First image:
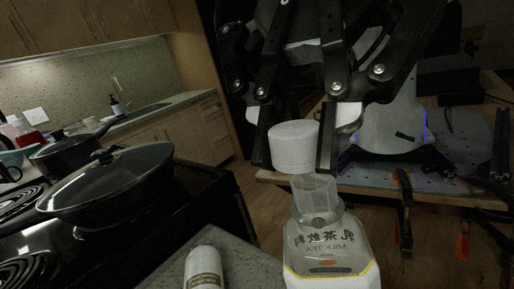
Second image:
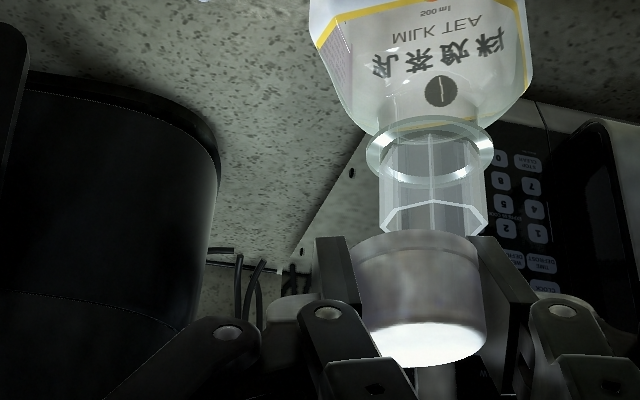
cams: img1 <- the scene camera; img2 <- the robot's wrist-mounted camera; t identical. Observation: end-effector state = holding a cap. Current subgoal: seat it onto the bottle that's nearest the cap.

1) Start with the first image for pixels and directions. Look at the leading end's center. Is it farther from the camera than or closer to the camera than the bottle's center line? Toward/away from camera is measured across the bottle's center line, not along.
Farther

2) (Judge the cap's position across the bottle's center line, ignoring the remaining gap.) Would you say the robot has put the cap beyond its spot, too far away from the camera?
Yes

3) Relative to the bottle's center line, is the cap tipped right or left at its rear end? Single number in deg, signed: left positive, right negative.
-3
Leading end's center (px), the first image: (298, 161)
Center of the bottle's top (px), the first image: (311, 178)
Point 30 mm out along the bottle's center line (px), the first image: (302, 132)
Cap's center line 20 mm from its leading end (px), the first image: (294, 130)
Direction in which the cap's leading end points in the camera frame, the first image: [0.20, 0.89, 0.41]
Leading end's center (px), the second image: (409, 258)
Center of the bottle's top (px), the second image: (433, 225)
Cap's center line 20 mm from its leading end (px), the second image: (417, 339)
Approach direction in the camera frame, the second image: [0.03, -0.87, 0.49]
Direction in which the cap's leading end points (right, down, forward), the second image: [-0.02, -0.87, 0.50]
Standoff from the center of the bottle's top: 10.3 mm
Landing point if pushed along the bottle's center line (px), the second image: (408, 220)
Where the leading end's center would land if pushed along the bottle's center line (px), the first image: (301, 175)
